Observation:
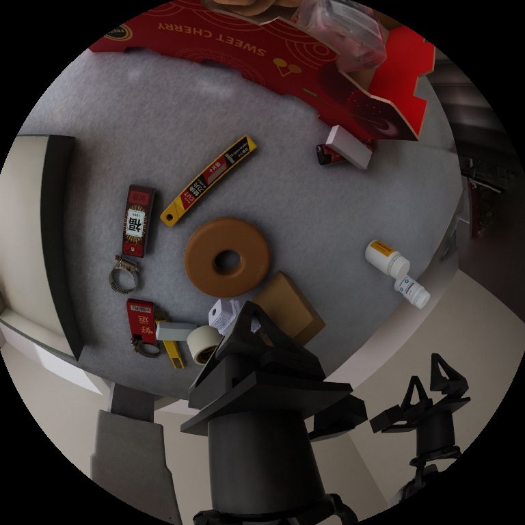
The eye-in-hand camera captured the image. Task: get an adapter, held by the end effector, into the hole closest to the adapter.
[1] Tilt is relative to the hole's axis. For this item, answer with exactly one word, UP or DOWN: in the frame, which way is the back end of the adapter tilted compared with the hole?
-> DOWN

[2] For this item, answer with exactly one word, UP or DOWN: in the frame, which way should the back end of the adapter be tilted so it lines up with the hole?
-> UP

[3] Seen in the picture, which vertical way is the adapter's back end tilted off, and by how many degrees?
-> Down, 3°
